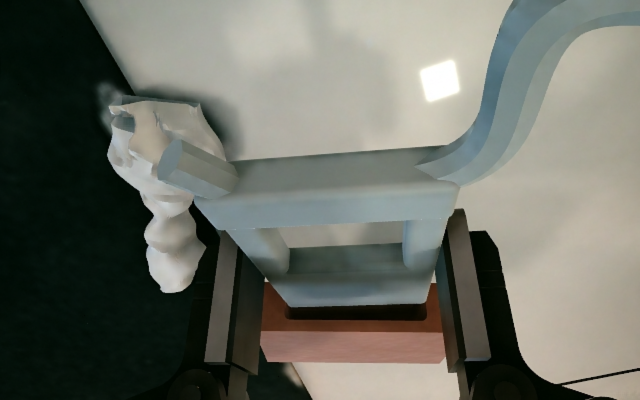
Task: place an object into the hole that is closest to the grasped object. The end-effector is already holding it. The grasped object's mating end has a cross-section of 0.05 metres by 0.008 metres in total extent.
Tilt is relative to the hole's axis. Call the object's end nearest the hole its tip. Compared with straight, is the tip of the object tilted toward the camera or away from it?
The tip is tilted 7.7° away from the camera.
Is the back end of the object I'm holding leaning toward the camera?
Yes.
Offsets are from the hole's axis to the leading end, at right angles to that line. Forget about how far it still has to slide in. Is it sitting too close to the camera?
No
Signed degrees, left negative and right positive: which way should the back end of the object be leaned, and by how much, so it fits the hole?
+6.3°
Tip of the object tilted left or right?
Right
